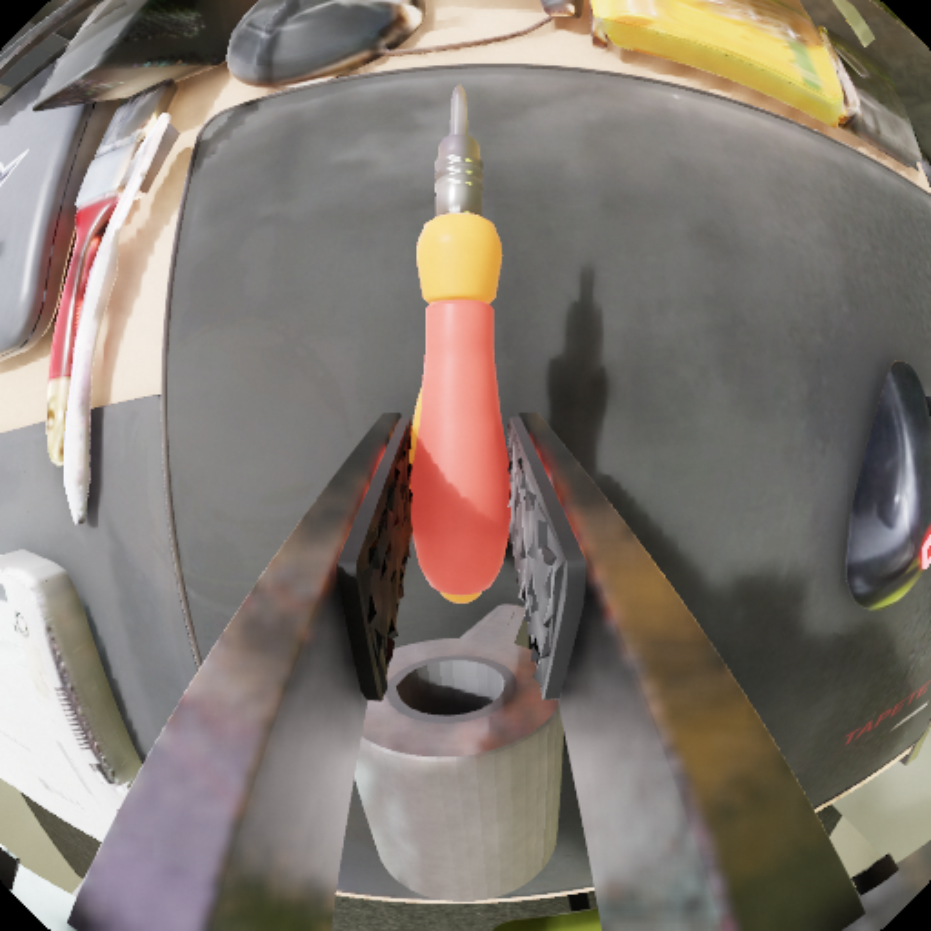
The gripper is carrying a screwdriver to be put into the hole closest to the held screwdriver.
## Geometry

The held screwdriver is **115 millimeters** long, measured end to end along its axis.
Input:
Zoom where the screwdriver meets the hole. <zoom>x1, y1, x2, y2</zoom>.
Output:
<zoom>140, 220, 700, 780</zoom>
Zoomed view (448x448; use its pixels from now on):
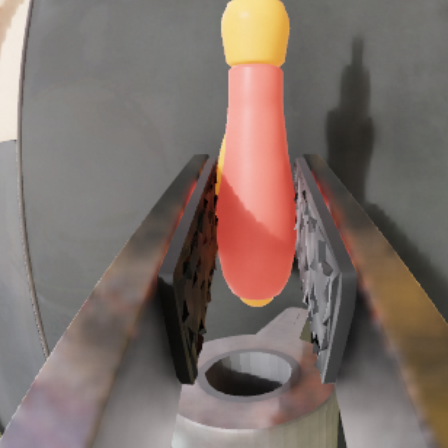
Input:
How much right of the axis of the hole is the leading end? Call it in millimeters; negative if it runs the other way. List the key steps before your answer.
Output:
Leading end at [256, 302], hole at [247, 372]
Gap along the axis ≈ 18.7 mm
Pushed straight in, it lands at [261, 359]
Its miss has a component of 14.8 px right
Scale that way ≈ 3.47 px/mm
Offset = 14.8 / 3.47 = 4.3 mm
Final answer: +4.3
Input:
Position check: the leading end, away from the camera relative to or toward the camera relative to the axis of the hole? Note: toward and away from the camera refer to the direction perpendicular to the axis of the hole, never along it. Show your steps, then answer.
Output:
Leading end at [256, 302], hole at [247, 372]
Gap along the axis ≈ 18.7 mm
Pushed straight in, it lands at [261, 359]
Its miss has a component of 11.6 px away from the camera
Scale that way ≈ 1.72 px/mm
Offset = 11.6 / 1.72 = 6.7 mm
Final answer: Away
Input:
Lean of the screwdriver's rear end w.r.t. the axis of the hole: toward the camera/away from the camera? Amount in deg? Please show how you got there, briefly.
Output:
If it were straight, the screwdriver would be seen about 69° from end-on
It's seen about 59° from end-on
Its rear end leans 69 - 59 = 10° toward the camera, so its leading end points away from the camera
Final answer: Toward, 10 deg
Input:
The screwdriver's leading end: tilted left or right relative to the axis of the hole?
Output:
Left
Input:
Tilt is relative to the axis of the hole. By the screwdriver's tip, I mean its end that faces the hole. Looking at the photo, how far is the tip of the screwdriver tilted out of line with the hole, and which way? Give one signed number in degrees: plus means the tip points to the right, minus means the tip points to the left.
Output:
-3°
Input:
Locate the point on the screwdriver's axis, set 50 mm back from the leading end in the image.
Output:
[255, 119]
